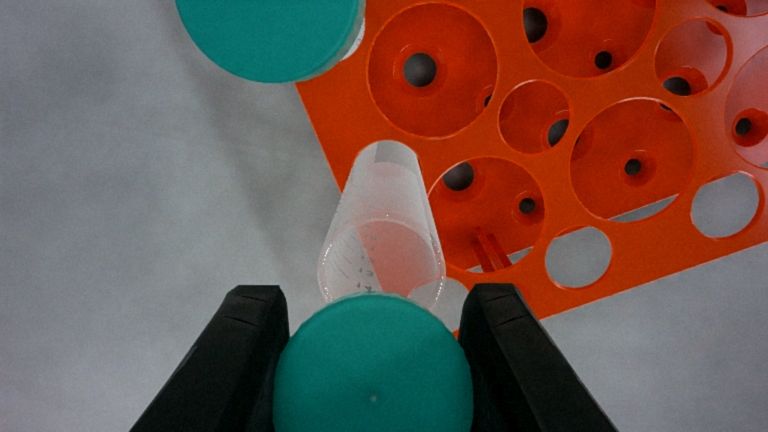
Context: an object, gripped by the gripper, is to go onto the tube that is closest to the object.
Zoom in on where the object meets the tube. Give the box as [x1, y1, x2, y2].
[200, 82, 550, 432]
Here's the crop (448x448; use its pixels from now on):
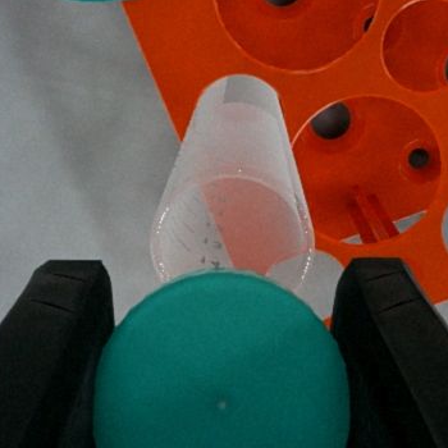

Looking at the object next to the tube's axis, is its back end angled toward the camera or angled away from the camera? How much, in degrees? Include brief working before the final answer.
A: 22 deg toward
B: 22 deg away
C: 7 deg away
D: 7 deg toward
If it were straight, the object would be seen about 32° from end-on
It's seen about 10° from end-on
Its back end leans 32 - 10 = 22° toward the camera, so its leading end points away from the camera
=> A

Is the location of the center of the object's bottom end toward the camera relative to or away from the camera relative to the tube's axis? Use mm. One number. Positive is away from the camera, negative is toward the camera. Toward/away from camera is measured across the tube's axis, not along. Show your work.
Leading end at (222, 382), tube at (232, 246)
Gap along the axis ≈ 7.6 mm
Pushed straight on, it lands at (224, 341)
Its miss has a component of 94.6 px away from the camera
Scale that way ≈ 8.93 px/mm
Offset = 94.6 / 8.93 = 10.6 mm
=> 10.6

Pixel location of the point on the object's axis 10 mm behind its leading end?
(221, 404)

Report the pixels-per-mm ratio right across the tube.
10.0

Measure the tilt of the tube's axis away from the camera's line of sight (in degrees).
22 deg

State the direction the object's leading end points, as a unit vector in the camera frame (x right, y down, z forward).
[-0.01, 0.12, 0.99]
